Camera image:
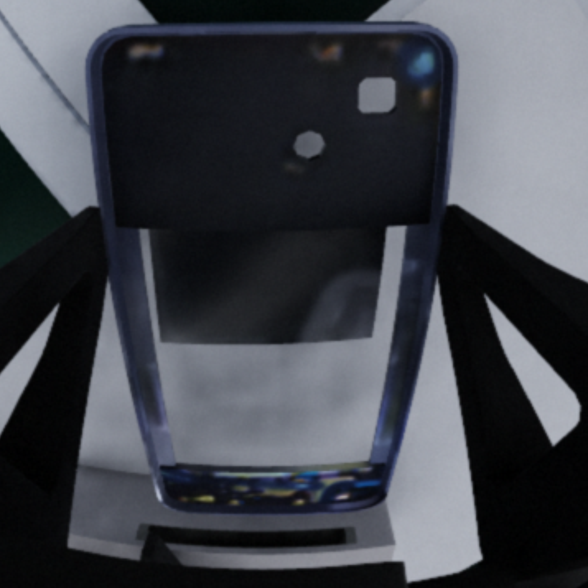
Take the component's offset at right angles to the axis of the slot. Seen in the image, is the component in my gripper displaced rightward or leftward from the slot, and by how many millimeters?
Rightward, 11 mm
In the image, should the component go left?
Yes
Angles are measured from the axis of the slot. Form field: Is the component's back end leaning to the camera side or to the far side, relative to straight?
The back end leans 3.8° to the camera side.
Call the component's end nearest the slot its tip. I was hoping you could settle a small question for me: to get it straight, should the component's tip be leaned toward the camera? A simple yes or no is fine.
Yes
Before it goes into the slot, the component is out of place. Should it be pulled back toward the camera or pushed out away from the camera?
Pushed out
